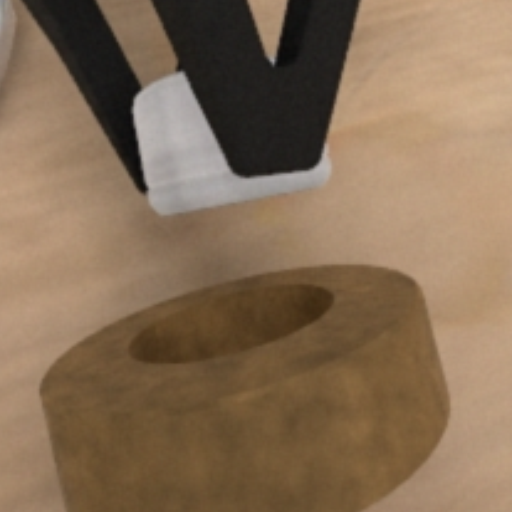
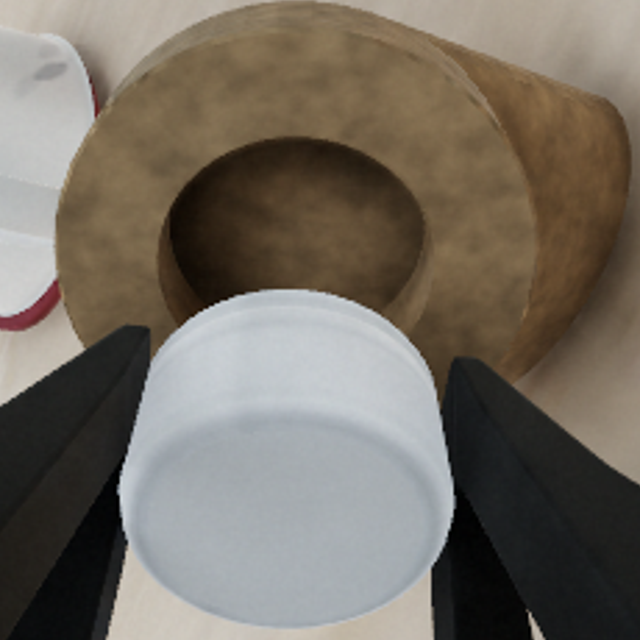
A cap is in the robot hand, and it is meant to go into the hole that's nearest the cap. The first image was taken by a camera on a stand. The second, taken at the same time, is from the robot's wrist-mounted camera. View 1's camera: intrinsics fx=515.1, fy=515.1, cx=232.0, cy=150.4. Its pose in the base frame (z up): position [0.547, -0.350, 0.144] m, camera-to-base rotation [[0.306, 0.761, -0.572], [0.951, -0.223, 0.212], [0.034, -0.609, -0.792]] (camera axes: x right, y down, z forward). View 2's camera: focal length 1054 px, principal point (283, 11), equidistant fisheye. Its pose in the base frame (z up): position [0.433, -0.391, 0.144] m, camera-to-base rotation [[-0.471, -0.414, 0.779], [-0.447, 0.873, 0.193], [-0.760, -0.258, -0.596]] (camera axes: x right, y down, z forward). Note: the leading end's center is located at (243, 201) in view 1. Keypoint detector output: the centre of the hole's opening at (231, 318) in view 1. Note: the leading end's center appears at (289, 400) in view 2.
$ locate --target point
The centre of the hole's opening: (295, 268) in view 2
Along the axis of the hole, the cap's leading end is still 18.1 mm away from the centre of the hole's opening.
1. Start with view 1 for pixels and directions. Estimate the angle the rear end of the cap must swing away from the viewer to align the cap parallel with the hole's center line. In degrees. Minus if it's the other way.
-3
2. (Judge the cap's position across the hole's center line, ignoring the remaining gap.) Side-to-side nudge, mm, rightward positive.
-6.7 mm
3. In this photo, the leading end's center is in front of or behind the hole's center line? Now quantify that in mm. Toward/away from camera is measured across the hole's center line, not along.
behind, 4.4 mm
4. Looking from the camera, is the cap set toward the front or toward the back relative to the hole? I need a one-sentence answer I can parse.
It is set toward the back.
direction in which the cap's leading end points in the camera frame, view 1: [0.18, 0.98, -0.09]
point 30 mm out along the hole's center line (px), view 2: (291, 398)
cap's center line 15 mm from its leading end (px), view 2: (286, 488)
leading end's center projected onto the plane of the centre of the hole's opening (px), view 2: (291, 324)
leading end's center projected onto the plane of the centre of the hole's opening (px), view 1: (267, 301)
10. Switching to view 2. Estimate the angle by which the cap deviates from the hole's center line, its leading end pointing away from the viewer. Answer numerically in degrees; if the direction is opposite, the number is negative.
-4
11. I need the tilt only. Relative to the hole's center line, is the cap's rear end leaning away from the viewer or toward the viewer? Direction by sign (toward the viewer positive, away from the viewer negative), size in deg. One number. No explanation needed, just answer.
-4
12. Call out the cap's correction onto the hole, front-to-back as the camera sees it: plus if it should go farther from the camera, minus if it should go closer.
-8.0 mm
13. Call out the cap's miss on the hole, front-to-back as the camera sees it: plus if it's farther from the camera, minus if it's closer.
+8.0 mm
